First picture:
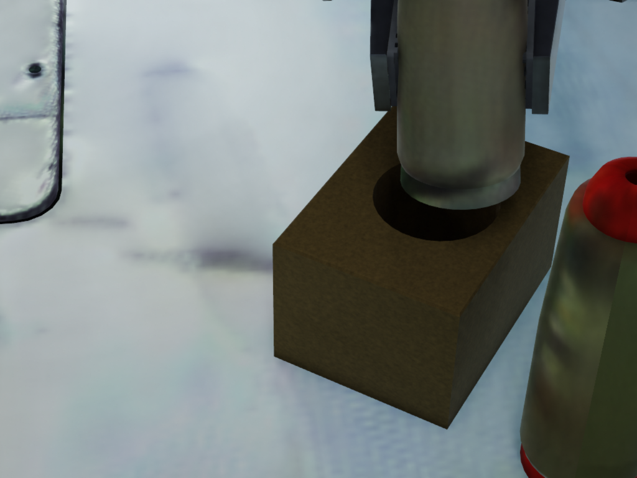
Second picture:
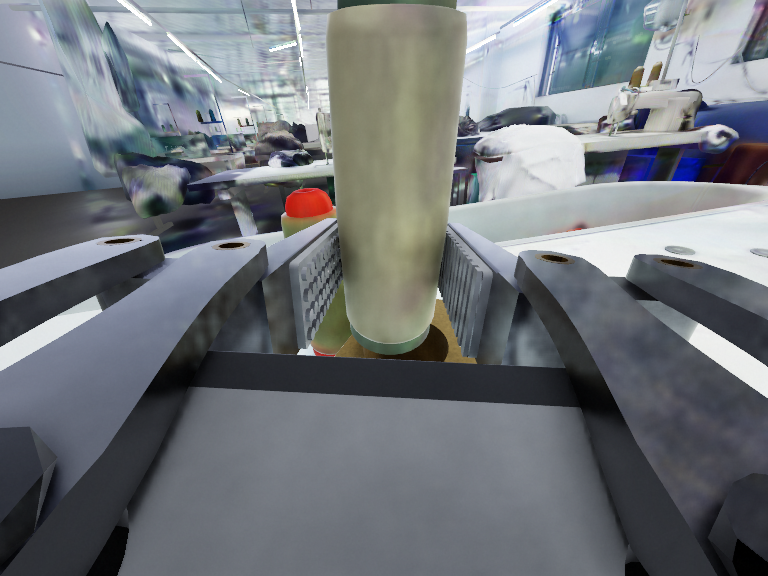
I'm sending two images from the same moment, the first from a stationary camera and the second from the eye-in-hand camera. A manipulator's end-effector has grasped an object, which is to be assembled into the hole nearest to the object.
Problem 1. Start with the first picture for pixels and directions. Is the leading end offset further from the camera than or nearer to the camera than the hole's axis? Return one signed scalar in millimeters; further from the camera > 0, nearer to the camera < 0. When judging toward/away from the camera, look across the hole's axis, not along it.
-3.1

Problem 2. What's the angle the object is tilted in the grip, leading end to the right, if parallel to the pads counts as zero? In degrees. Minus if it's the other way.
-1

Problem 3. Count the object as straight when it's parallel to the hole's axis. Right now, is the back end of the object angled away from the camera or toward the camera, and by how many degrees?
Away from the camera, 9 degrees

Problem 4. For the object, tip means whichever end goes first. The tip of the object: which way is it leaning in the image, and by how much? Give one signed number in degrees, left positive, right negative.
-4°

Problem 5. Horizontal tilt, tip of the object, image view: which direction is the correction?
Left
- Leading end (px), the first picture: [460, 178]
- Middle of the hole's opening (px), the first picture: [436, 198]
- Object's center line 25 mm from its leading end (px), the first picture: [461, 107]
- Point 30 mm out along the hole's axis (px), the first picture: [443, 123]
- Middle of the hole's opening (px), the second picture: [405, 344]
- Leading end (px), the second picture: [389, 321]
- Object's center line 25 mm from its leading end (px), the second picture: [390, 280]
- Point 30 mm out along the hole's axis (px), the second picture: [403, 291]
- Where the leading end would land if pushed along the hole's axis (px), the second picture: [391, 340]
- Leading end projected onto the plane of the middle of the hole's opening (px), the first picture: [457, 206]
